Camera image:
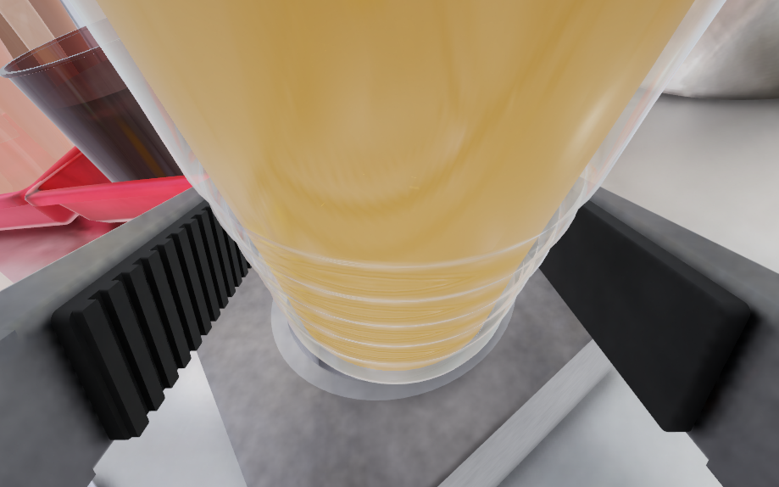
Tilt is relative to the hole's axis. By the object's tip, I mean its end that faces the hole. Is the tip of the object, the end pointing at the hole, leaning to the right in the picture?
No
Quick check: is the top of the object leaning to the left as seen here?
No.
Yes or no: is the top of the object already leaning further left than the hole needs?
no
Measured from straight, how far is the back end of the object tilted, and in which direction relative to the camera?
9°, toward the camera
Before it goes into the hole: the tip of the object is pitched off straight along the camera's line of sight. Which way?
Away from the lens
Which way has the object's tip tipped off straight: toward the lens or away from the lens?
Away from the lens, by 9°.
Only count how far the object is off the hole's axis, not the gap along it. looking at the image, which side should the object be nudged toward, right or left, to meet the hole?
left
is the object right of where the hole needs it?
yes
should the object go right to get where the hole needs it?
no
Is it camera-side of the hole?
Yes.
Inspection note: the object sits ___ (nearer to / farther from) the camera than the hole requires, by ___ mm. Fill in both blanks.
Nearer to, 8.6 mm
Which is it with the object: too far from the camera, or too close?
Too close to the camera, 8.6 mm.
